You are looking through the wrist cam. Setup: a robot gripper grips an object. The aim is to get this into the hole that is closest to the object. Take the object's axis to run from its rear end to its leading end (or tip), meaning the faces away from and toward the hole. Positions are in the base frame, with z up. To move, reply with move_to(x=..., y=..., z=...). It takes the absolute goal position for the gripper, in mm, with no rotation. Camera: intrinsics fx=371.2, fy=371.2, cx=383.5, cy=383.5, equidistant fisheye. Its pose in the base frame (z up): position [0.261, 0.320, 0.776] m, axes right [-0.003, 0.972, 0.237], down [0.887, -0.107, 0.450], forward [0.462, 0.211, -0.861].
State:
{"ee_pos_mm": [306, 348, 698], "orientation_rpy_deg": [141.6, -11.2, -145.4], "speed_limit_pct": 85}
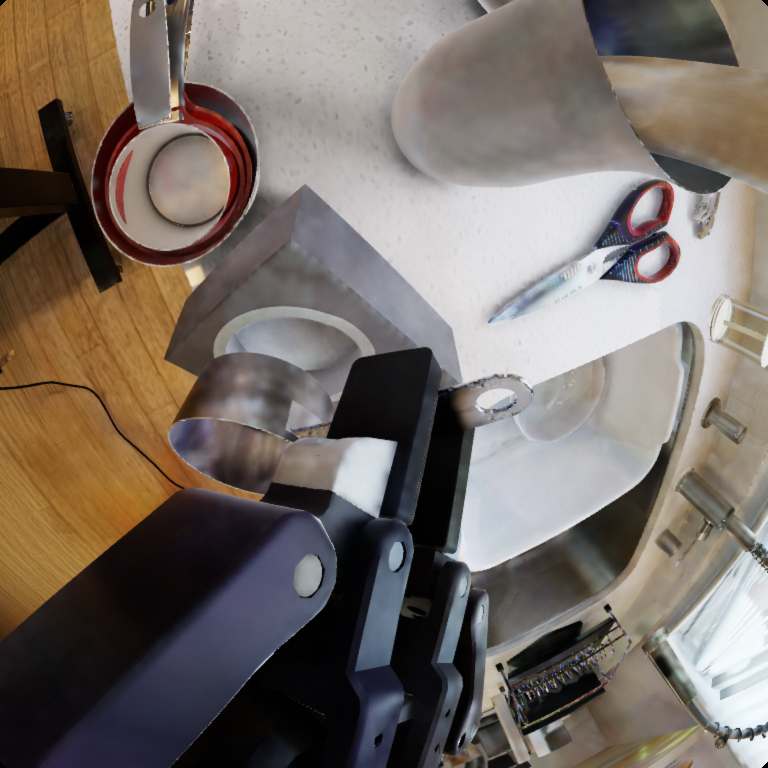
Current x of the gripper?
306

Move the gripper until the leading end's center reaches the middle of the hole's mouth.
move_to(x=300, y=360, z=683)
